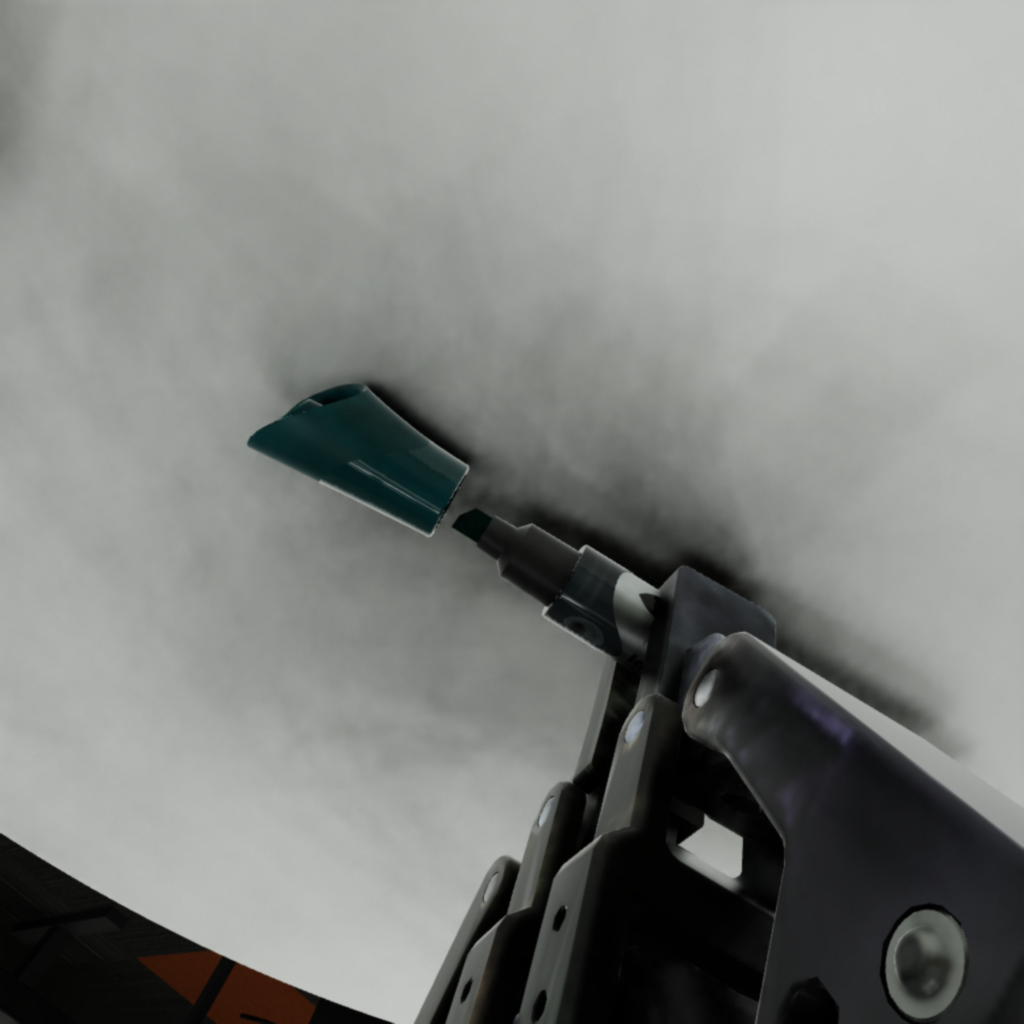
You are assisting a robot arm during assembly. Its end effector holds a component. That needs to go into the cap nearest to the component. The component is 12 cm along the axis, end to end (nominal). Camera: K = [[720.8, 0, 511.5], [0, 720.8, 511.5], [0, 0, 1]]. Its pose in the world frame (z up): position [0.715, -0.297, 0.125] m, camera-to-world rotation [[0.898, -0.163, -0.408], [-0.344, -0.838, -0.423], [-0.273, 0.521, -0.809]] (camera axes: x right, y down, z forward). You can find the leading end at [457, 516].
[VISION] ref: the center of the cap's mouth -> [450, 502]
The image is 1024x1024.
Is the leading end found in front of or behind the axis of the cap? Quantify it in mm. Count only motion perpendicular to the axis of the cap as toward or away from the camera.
Can't tell exactly from this view: probably between 23.0 mm in front and 2.0 mm behind. I'd look again from closer, or from another side.
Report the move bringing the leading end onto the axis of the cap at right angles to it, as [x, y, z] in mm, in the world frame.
[-0.2, -0.1, -3.2]
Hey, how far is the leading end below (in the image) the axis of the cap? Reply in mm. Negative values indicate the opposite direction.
1.8
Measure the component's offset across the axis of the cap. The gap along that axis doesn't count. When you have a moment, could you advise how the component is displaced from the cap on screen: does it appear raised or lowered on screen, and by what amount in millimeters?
Lowered, 1.8 mm
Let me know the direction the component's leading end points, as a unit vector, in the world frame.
[-0.68, 0.73, -0.05]
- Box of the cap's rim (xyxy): [433, 472, 466, 531]
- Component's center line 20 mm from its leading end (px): [543, 570]
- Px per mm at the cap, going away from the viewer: 0.2
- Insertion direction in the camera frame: [-0.87, -0.49, -0.05]
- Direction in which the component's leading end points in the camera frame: [-0.85, -0.53, 0.01]
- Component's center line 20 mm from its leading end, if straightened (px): [545, 565]
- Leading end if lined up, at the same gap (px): [462, 508]
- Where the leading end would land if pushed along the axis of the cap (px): [445, 509]
